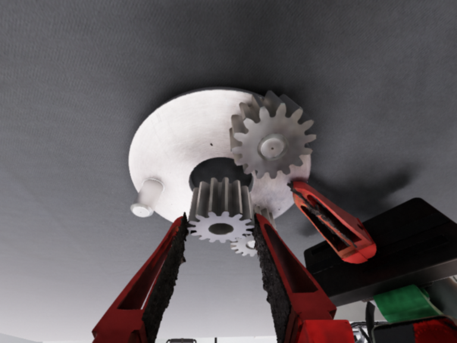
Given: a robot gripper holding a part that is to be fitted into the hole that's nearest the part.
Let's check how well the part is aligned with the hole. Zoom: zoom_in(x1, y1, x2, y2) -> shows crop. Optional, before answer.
zoom_in(160, 140, 280, 260)
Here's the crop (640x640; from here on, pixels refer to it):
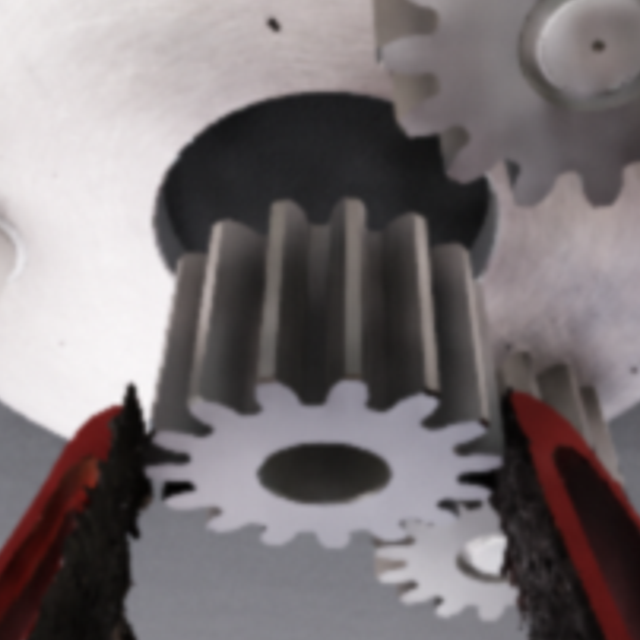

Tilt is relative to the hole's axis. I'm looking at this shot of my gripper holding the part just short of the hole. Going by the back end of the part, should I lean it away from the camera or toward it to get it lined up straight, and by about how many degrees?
Toward the camera, 6.8°

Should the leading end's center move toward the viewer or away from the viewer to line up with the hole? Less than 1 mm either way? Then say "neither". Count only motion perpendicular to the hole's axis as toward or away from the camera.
neither

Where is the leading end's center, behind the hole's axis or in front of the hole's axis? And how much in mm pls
0 mm

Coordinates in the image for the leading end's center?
(328, 300)

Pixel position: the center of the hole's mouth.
(328, 237)

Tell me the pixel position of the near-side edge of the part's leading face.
(329, 194)

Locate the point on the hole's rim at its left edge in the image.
(156, 235)

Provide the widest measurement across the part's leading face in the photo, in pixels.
311

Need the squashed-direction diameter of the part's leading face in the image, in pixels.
187

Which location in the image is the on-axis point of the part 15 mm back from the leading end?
(326, 397)

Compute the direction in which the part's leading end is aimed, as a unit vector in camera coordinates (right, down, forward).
[-0.01, -0.70, 0.71]

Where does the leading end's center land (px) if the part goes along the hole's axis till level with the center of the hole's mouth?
(328, 238)
